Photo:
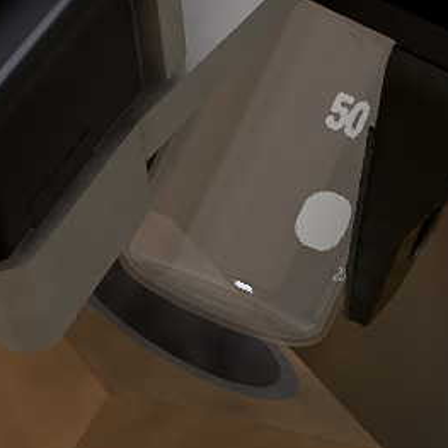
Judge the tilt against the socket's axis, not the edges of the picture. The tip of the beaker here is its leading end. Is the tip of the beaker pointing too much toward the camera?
Yes
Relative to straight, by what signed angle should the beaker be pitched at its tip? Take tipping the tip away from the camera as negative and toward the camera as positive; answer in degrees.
-7°
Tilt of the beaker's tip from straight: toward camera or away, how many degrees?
Toward, 7°
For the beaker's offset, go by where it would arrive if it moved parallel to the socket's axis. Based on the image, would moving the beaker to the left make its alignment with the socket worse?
No
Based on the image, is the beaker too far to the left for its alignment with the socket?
No
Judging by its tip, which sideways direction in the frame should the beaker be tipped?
Left
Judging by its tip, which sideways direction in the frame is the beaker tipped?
Right
